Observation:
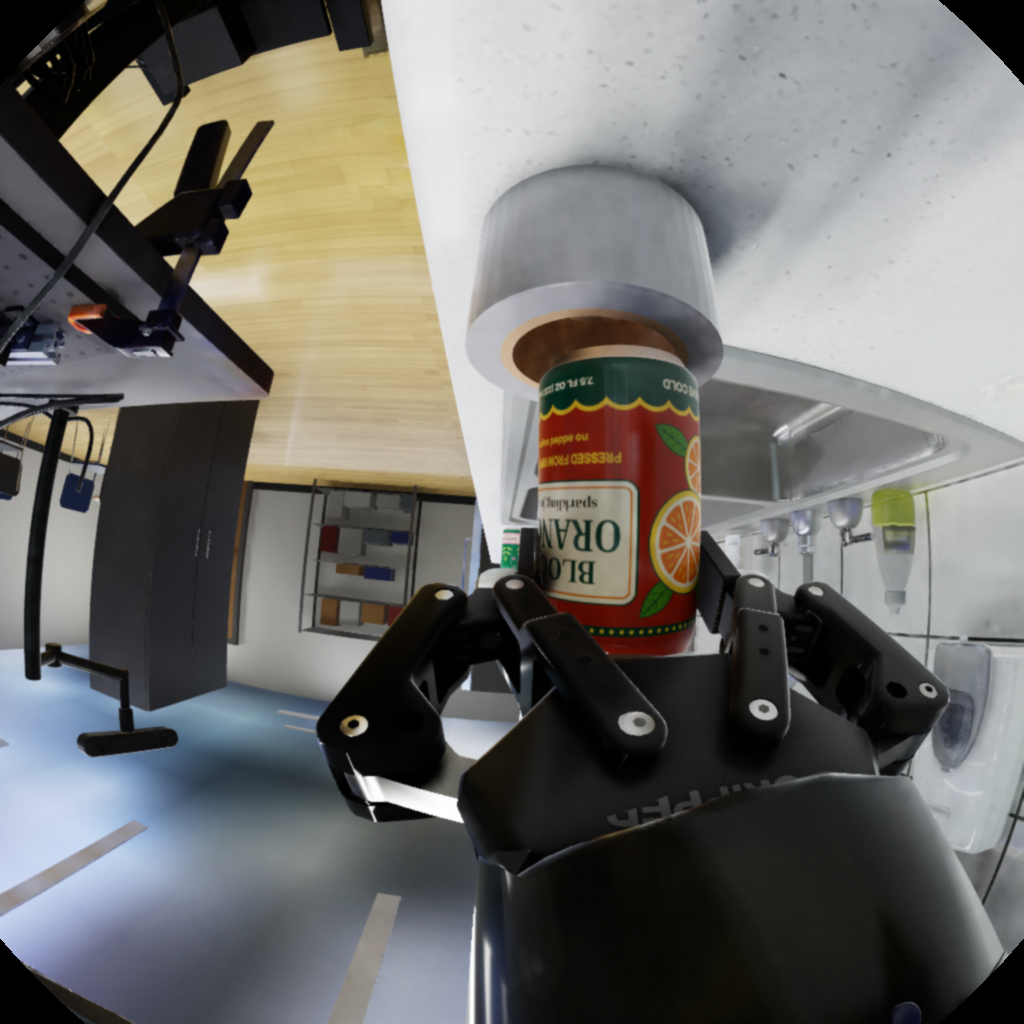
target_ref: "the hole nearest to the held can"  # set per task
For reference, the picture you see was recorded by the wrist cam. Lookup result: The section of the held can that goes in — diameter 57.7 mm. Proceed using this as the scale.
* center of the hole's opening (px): [594, 361]
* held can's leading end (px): [617, 366]
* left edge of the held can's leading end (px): [551, 367]
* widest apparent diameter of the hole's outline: 164 px
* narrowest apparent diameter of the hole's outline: 78 px
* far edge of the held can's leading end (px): [616, 384]
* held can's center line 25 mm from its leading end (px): [619, 433]
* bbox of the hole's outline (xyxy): [512, 316, 675, 394]
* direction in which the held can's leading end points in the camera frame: [0.02, -1.00, 0.00]
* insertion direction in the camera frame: [0.07, -0.98, 0.16]
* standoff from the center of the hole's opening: 5.5 mm
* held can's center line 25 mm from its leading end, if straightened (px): [618, 430]
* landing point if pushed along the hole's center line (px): [617, 353]

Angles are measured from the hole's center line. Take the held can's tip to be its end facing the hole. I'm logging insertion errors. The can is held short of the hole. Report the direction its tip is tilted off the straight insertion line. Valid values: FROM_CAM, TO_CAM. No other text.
TO_CAM

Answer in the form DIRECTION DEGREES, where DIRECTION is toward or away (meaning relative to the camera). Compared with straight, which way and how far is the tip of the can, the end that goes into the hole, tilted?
toward 10

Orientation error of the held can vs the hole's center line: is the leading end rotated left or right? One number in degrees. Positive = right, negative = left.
-1

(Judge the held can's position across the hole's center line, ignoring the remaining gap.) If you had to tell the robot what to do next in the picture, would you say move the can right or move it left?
I'd say move it left.

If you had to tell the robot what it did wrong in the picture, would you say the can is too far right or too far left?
I'd say it's too far right.

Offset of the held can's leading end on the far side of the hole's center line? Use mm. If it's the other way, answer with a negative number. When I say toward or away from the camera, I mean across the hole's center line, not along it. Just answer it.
-6.4

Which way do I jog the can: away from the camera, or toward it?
away
